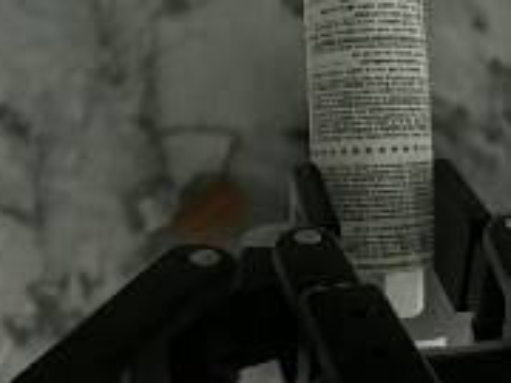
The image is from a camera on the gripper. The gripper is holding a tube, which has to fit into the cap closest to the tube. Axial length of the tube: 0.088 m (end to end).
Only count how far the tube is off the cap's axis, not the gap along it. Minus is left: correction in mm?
2 mm

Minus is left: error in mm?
-2 mm

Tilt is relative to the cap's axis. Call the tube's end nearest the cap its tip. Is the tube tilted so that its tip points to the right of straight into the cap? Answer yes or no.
no

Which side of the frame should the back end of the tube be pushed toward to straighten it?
Left

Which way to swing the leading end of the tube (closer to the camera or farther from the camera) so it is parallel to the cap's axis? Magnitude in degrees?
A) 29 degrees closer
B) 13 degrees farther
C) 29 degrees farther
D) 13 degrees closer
D

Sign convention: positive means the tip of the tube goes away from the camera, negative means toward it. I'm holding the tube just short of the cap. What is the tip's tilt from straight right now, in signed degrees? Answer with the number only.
13
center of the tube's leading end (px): (375, 310)
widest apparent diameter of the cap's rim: 105 px
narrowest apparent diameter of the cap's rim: 5 px
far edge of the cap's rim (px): (383, 340)
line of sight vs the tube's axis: 77 degrees
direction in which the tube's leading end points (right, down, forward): [0.03, 0.99, -0.09]
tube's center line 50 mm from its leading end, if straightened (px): (360, 111)
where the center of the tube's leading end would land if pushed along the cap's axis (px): (377, 342)
